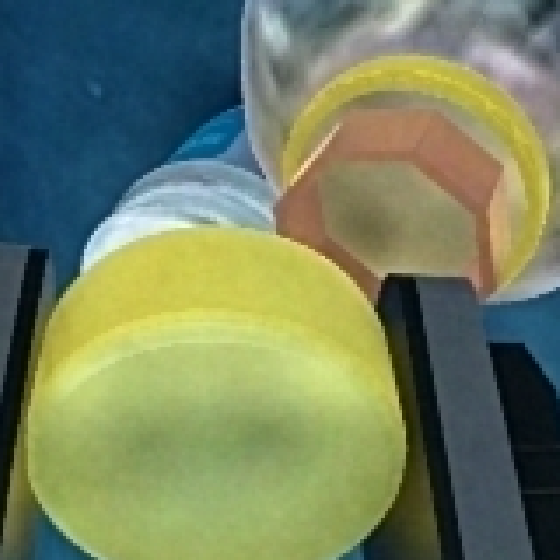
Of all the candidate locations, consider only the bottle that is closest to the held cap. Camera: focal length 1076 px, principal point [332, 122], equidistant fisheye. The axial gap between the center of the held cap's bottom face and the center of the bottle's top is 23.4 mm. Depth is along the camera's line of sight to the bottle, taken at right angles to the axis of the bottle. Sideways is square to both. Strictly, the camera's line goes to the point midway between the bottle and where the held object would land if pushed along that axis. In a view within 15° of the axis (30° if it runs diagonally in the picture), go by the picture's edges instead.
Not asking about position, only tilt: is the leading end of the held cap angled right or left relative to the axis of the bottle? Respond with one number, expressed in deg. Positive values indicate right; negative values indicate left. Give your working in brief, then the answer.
Leading end at [215, 364]
10 mm back along its center line: [215, 443]
If it were straight, that would be at [167, 437]
The difference has a component of 44.8 px right
At about 12.82 px/mm, that's 44.8 / 12.82 = 3.5 mm
Its tail end leans asin(3.5 / 10) = 20° that way, so its leading end points left
=> -20
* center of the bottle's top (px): [383, 249]
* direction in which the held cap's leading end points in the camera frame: [-0.09, -0.44, 0.89]
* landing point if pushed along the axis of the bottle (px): [302, 230]
